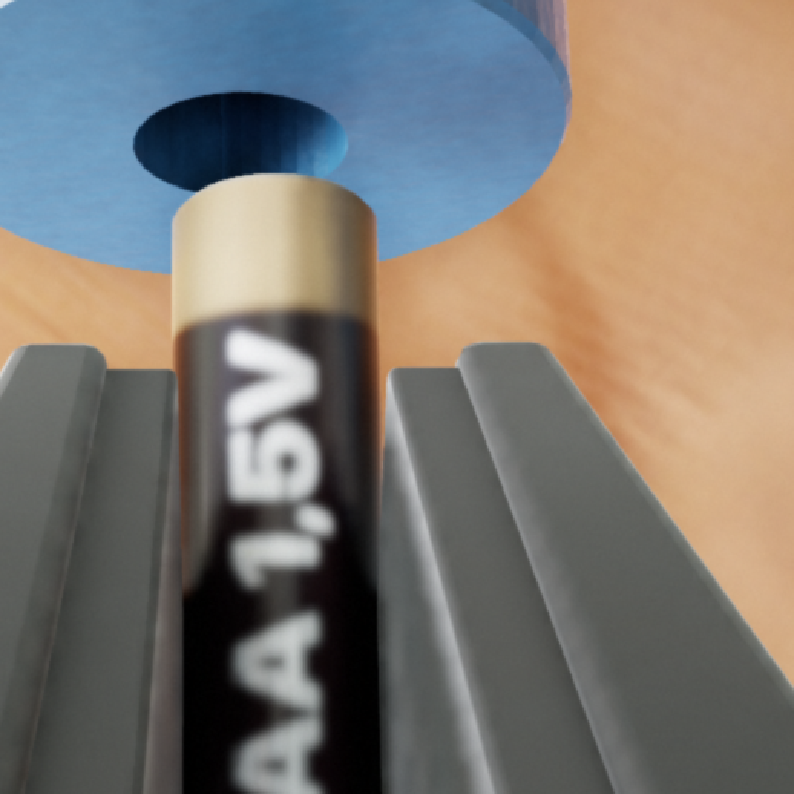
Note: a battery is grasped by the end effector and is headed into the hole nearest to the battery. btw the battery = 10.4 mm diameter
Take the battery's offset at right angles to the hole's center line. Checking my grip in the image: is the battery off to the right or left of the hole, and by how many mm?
Right, 1.7 mm
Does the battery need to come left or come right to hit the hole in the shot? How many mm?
Left, 1.7 mm
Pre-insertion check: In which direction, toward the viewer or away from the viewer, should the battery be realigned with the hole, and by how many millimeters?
Away from the viewer, 2.5 mm
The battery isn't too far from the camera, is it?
No, it isn't.
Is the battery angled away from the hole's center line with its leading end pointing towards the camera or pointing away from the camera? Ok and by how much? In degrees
0°
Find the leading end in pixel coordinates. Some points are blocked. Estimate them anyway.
x=274, y=192
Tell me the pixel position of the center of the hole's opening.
x=240, y=147
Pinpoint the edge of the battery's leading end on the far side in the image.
x=273, y=232
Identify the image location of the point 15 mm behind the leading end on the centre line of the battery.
x=277, y=475
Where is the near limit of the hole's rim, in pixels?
x=238, y=91
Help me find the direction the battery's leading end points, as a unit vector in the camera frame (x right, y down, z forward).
[-0.01, -0.98, 0.20]
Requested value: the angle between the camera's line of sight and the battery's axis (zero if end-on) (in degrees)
64
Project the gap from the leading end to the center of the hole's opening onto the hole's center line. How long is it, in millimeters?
3.8 mm
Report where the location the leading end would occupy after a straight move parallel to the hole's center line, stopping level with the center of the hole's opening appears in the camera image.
x=273, y=123
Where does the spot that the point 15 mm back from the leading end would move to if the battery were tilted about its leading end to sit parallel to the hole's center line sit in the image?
x=278, y=475
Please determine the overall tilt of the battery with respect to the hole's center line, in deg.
1
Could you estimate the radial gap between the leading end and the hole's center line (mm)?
3.1
